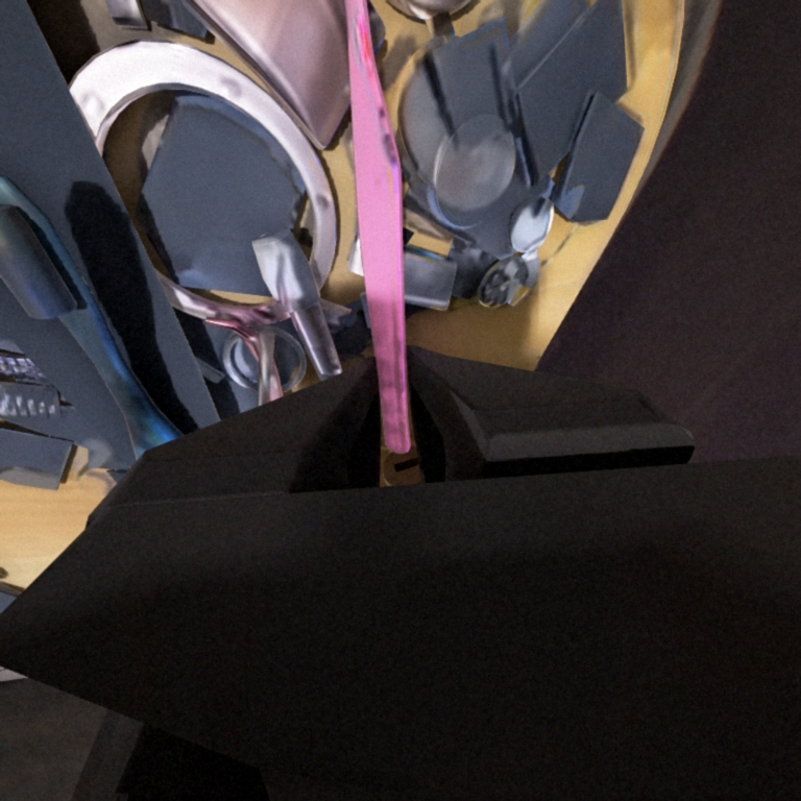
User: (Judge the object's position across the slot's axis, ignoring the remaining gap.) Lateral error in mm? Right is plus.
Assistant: -1.8 mm
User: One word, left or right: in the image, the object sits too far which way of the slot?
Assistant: left
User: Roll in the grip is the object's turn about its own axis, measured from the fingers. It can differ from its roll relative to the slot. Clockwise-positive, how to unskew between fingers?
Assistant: -25°
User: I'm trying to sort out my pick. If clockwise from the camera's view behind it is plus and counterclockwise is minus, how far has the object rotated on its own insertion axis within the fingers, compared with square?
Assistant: 25°
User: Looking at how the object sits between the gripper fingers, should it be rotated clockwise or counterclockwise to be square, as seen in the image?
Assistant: Counterclockwise
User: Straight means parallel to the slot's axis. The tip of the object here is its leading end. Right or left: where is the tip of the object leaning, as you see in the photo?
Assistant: left
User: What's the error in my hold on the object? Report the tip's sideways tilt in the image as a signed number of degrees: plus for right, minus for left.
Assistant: -11°
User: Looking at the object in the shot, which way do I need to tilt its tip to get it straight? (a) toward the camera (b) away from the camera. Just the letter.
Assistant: a
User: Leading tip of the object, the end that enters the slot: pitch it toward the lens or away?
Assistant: Toward the lens
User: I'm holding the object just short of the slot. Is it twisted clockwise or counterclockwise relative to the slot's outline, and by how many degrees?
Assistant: Clockwise, 34 degrees.
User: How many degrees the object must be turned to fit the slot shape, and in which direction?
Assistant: 34° counterclockwise
